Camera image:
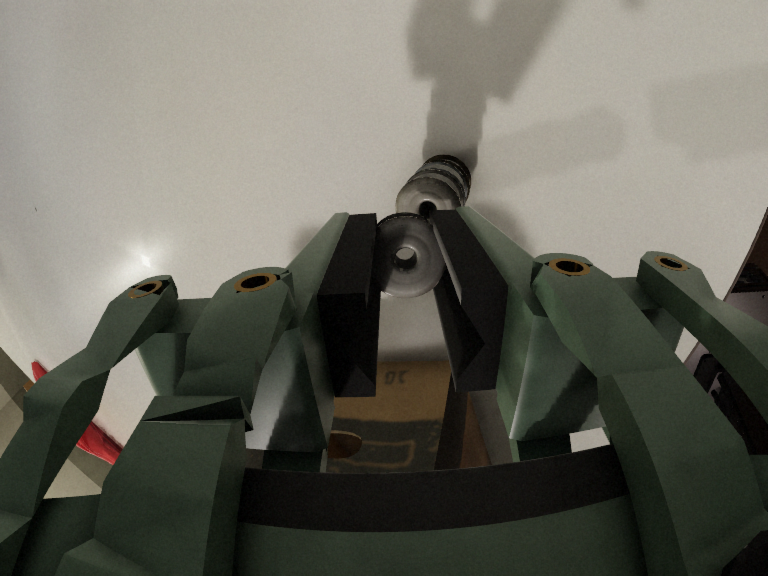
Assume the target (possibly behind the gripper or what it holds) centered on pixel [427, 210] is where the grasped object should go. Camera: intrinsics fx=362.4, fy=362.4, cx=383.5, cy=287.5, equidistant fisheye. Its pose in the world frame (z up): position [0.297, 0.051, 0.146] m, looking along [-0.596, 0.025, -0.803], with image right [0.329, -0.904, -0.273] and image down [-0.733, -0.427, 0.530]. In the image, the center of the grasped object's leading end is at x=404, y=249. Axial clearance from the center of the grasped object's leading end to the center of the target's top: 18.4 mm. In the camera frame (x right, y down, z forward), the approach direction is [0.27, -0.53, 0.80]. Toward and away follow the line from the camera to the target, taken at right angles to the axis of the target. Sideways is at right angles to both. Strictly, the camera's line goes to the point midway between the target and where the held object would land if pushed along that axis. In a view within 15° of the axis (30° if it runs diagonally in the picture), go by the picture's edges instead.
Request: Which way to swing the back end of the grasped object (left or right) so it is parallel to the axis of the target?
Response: Left
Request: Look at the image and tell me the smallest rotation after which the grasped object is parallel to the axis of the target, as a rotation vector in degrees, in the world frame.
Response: [-8, -20, 0]
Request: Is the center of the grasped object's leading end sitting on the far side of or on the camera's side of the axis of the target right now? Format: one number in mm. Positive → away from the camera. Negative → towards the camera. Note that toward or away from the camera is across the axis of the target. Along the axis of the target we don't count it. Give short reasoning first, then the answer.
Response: Leading end at x=404, y=249, target at x=427, y=210
Gap along the axis ≈ 18.4 mm
Pushed straight on, it lands at x=417, y=225
Its miss has a component of 18.1 px away from the camera
Scale that way ≈ 2.76 px/mm
Offset = 18.1 / 2.76 = 6.6 mm
Answer: 6.6
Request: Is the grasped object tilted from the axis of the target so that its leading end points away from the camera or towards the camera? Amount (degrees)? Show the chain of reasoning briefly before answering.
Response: Leading end at x=404, y=249
10 mm back along its center line: x=405, y=257
If it were straight, that would be at x=396, y=266
The difference has a component of 10.9 px towards the camera
At about 3.22 px/mm, that's 10.9 / 3.22 = 3.4 mm
Its back end leans asin(3.4 / 10) = 20° that way, so its leading end points away from the camera
Answer: Away, 20°
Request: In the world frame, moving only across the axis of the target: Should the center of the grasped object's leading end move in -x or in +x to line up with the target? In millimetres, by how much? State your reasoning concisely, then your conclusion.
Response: Move right ≈ 0.9 mm, along [-0.03, -1.00, 0.00]
Move away from the camera ≈ -6.6 mm, along [-1.00, 0.03, 0.00]
x: 0.9 × -0.03 + -6.6 × -1.0 = 6.6 mm
Answer: +x, 6.6 mm
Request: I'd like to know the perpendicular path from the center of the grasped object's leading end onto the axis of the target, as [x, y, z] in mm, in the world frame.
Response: [6.5, -1.1, 0.0]
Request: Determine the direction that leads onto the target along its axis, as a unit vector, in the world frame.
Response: [0.00, 0.00, -1.00]
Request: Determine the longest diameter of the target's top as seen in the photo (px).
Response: 68 px
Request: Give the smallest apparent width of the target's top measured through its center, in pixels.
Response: 61 px
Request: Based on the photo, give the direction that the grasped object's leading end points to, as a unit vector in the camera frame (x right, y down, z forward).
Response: [0.03, -0.31, 0.95]
